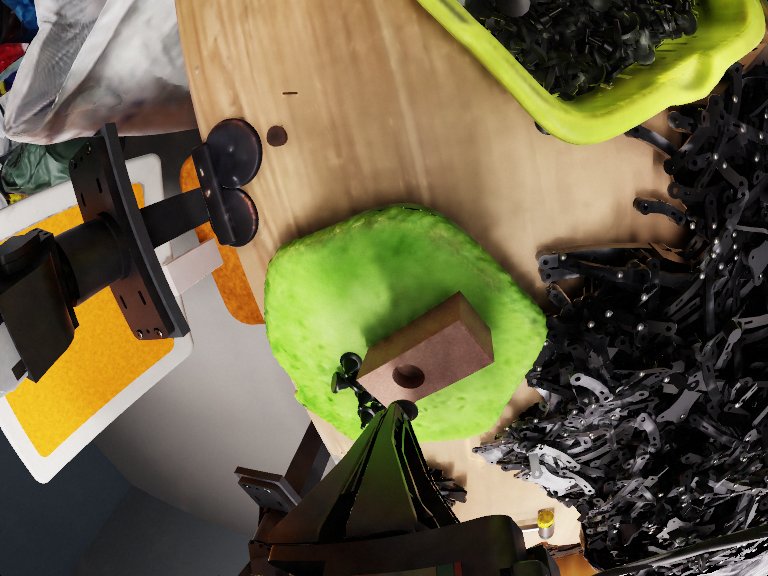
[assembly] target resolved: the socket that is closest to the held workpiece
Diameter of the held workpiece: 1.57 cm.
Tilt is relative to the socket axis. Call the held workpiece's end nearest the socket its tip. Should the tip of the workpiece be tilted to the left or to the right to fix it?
The tip should be tilted to the right.
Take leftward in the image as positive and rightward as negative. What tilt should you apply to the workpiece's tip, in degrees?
-9°
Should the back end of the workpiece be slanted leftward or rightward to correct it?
It should be slanted leftward.
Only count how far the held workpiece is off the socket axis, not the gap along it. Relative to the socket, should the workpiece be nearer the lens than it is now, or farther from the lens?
Nearer
